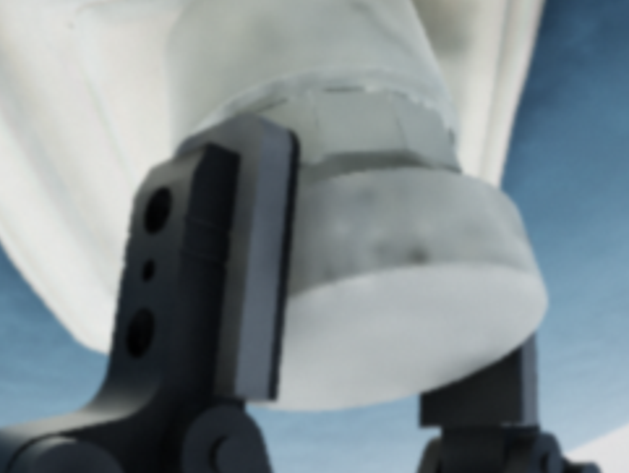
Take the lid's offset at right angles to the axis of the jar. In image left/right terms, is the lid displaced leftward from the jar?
No
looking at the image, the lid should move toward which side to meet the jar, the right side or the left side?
the left side
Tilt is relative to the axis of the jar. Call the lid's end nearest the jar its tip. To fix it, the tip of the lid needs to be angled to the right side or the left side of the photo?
It needs to be angled to the left side.
